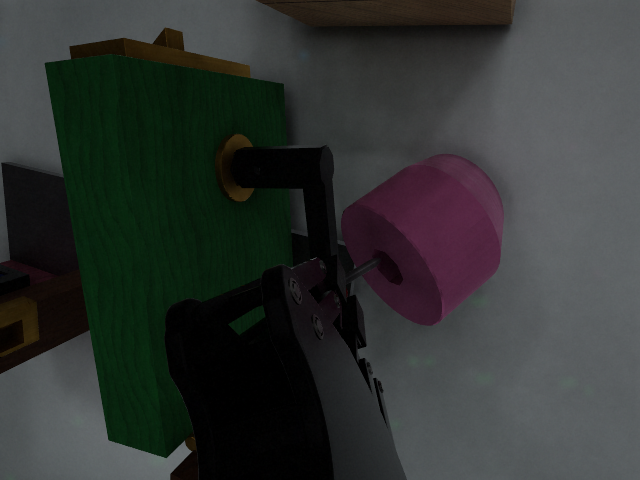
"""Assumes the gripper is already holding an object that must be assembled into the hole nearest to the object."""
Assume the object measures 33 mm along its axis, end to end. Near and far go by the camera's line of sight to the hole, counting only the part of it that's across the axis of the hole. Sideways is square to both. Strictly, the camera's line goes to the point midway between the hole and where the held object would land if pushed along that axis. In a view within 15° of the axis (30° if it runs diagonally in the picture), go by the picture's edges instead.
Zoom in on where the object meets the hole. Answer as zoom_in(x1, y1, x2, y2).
zoom_in(310, 190, 440, 320)
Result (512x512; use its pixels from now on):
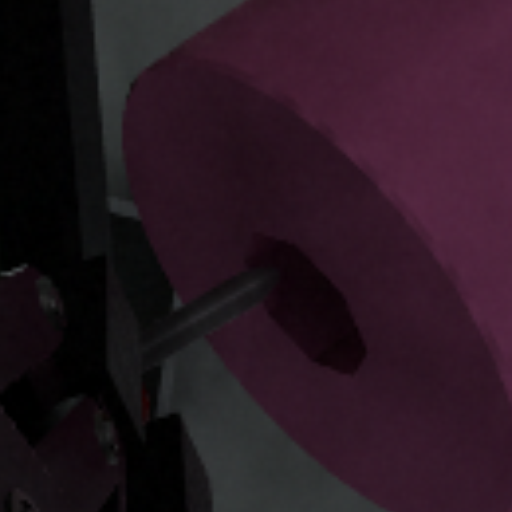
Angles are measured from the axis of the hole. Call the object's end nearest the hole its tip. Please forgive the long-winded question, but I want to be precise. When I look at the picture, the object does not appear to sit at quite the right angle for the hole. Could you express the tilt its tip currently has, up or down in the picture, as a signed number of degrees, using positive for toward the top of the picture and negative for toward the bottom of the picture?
-6.2°
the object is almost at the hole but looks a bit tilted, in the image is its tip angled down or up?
its tip is angled down.
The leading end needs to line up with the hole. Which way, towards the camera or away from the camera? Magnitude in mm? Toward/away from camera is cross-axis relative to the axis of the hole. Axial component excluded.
away, 7.6 mm
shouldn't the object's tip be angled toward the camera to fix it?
no
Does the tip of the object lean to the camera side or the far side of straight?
It leans to the camera side, by 7.6°.
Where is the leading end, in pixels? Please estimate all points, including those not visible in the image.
(277, 271)
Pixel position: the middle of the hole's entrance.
(303, 304)
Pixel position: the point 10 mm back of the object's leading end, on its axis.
(186, 325)
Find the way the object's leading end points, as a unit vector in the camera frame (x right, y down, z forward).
[0.85, -0.49, 0.19]
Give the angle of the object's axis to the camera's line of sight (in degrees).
73.8°
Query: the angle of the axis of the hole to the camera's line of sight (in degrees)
66.0°
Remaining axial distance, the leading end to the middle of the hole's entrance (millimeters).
3.3 mm
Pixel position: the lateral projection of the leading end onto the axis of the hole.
(278, 324)
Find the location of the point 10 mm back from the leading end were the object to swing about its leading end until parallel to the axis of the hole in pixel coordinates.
(196, 332)
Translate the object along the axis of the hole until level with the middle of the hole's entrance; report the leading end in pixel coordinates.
(304, 251)
